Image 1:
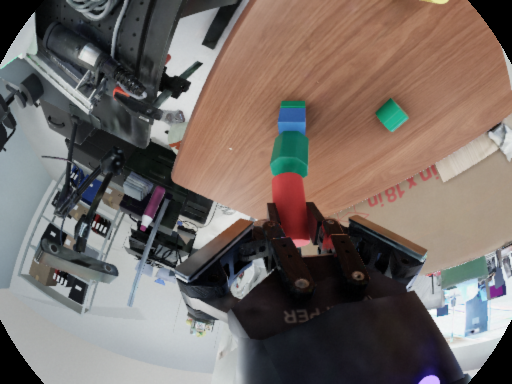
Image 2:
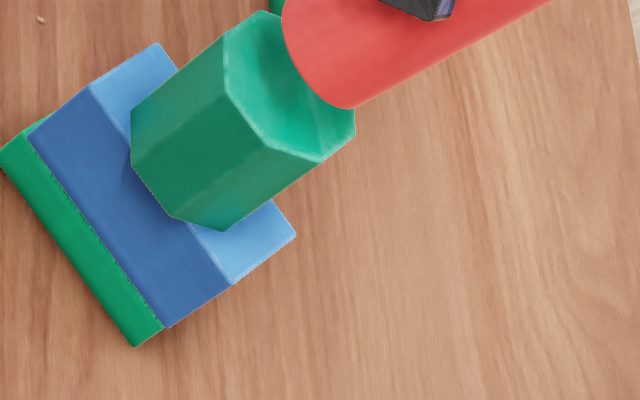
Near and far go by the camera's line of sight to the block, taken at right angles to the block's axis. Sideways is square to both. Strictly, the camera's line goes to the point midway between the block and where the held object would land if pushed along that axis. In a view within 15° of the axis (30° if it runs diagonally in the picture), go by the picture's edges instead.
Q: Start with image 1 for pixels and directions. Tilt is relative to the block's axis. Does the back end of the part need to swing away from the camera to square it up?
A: No
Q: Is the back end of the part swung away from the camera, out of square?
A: Yes
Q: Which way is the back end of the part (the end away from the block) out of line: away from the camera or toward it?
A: Away from the camera
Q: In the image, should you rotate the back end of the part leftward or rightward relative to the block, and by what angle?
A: Leftward, 10°
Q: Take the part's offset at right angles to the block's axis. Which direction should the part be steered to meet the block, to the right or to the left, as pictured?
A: It should be steered to the right.
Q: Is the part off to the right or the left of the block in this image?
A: The left
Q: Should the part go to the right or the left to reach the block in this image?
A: The right
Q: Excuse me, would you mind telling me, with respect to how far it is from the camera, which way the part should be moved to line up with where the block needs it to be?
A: Farther from the camera
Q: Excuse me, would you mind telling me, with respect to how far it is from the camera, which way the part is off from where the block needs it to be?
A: Too near the camera
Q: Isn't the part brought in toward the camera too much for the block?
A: Yes
